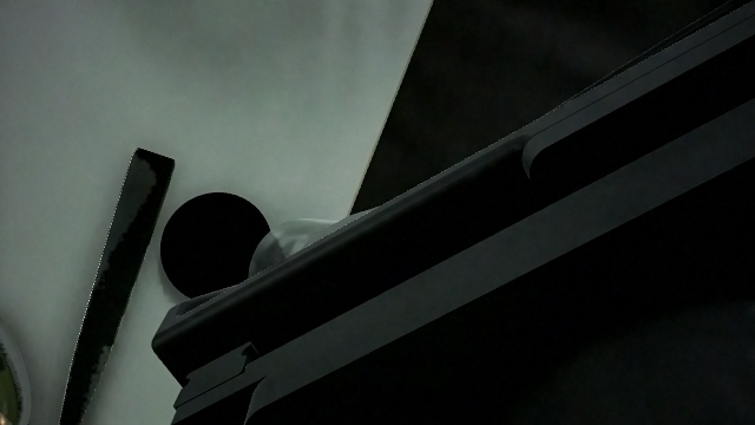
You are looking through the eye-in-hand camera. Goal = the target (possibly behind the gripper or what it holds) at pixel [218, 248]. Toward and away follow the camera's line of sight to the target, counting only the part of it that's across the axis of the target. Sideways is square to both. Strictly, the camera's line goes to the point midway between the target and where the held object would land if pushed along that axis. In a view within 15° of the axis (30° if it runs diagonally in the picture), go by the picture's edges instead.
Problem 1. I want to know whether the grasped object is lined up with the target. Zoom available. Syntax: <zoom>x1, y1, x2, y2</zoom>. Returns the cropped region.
<zoom>60, 15, 470, 425</zoom>
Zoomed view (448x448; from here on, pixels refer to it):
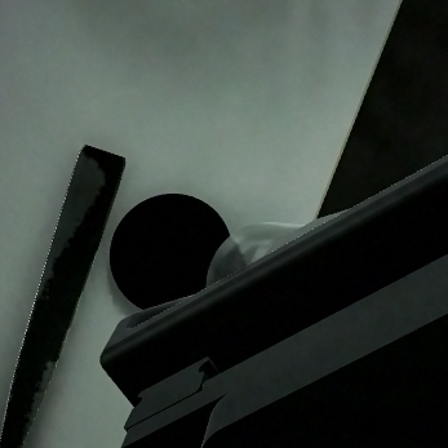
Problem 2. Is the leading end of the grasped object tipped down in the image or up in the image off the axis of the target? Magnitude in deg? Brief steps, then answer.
Leading end at (266, 285)
10 mm back along its center line: (282, 289)
If it were straight, that would be at (279, 291)
The difference has a component of 3.7 px up in the image
At about 4.14 px/mm, that's 3.7 / 4.14 = 0.9 mm
Its back end leans asin(0.9 / 10) = 5° that way, so its leading end points down in the image
Answer: down, 5°
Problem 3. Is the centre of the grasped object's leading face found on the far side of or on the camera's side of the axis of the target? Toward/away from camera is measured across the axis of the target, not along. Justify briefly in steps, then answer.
Leading end at (266, 285), target at (173, 255)
Gap along the axis ≈ 20.5 mm
Pushed straight on, it lands at (242, 273)
Its miss has a component of 69.5 px away from the camera
Scale that way ≈ 3.55 px/mm
Offset = 69.5 / 3.55 = 19.6 mm
Answer: far side
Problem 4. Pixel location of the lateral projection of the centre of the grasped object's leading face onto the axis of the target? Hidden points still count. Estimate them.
(191, 265)
